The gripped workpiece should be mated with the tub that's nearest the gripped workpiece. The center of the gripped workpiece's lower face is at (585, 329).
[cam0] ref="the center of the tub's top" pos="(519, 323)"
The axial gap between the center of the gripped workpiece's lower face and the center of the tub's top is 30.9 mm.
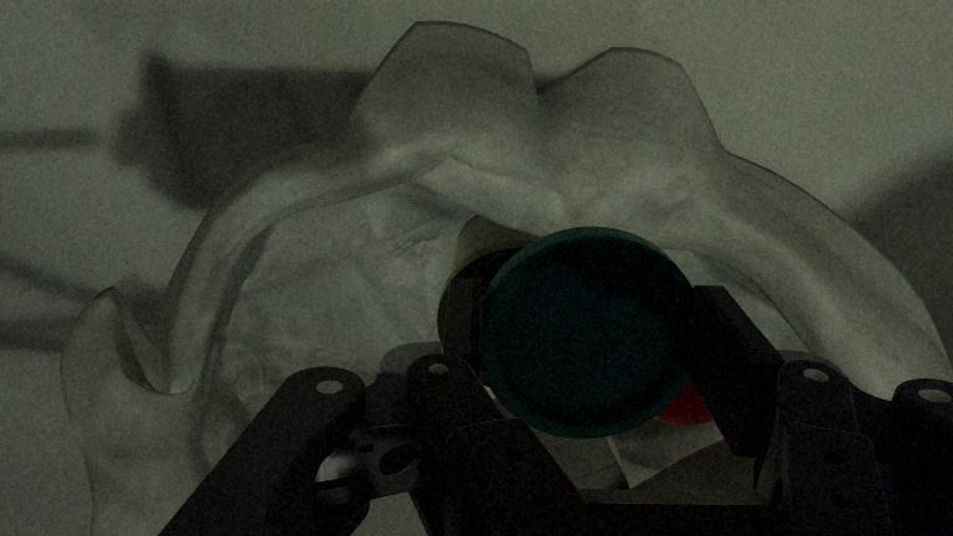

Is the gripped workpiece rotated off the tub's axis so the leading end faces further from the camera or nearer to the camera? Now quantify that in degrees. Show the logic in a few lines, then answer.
Leading end at (585, 329)
10 mm back along its center line: (593, 349)
If it were straight, that would be at (592, 352)
The difference has a component of 2.6 px nearer to the camera
At about 3.89 px/mm, that's 2.6 / 3.89 = 0.7 mm
Its rear end leans asin(0.7 / 10) = 4° that way, so its leading end points further from the camera
Answer: Further, 4°
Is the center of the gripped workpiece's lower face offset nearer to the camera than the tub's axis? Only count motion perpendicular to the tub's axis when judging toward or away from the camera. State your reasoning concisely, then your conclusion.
Leading end at (585, 329), tub at (519, 323)
Gap along the axis ≈ 30.9 mm
Pushed straight on, it lands at (568, 273)
Its miss has a component of 38.4 px nearer to the camera
Scale that way ≈ 3.21 px/mm
Offset = 38.4 / 3.21 = 12.0 mm
Answer: Yes
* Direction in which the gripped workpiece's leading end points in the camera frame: [-0.01, -0.35, 0.94]
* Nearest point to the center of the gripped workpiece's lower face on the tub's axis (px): (528, 385)
